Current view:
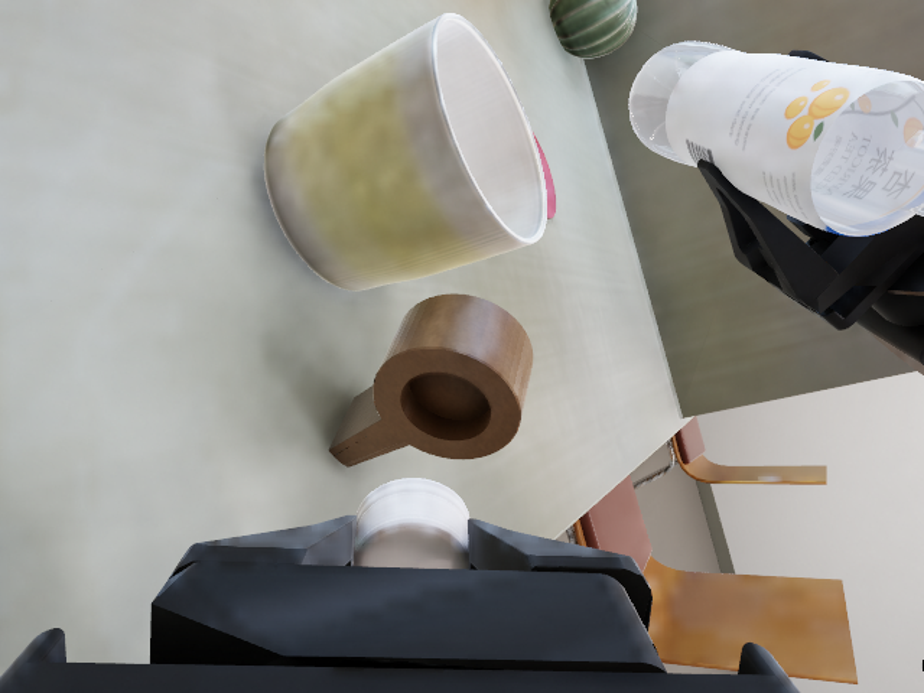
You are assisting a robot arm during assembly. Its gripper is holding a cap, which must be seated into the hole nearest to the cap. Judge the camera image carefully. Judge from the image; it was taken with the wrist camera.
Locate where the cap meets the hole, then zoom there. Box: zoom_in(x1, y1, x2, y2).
zoom_in(190, 243, 640, 693)
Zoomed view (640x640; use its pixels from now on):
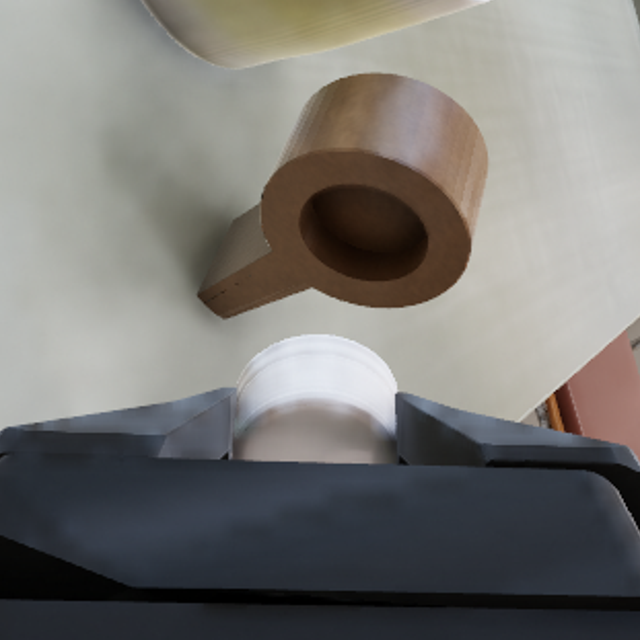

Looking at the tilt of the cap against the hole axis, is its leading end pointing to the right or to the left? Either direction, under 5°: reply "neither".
left

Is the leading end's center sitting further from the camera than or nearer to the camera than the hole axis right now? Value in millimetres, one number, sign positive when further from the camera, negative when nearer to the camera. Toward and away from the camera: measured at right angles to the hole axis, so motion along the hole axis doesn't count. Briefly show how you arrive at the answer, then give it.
Leading end at [316, 399], hole at [362, 234]
Gap along the axis ≈ 55.8 mm
Pushed straight in, it lands at [379, 208]
Its miss has a component of 29.9 px nearer to the camera
Scale that way ≈ 2.97 px/mm
Offset = 29.9 / 2.97 = 10.1 mm
So: -10.1

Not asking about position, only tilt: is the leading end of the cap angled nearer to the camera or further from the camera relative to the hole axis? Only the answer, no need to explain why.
further
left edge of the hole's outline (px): [299, 213]
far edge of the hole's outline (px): [348, 276]
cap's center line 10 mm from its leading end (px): [316, 435]
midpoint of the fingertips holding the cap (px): [314, 424]
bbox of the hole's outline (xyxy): [298, 183, 428, 281]
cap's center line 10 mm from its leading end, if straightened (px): [302, 443]
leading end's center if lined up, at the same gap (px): [298, 424]
